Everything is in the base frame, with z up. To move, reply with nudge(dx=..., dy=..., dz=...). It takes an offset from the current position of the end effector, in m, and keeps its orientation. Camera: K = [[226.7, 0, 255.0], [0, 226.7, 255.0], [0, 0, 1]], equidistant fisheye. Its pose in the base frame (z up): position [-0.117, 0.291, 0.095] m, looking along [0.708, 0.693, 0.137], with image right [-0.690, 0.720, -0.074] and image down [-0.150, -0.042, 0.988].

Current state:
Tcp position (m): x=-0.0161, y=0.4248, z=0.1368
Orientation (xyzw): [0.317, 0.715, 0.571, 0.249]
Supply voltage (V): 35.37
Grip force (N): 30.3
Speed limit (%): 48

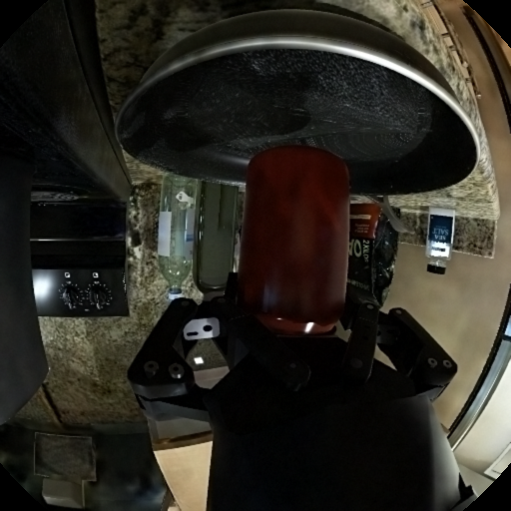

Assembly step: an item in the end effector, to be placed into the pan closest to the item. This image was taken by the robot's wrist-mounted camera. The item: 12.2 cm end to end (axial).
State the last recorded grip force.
30.3 N
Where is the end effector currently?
x=-0.0161, y=0.4248, z=0.1368
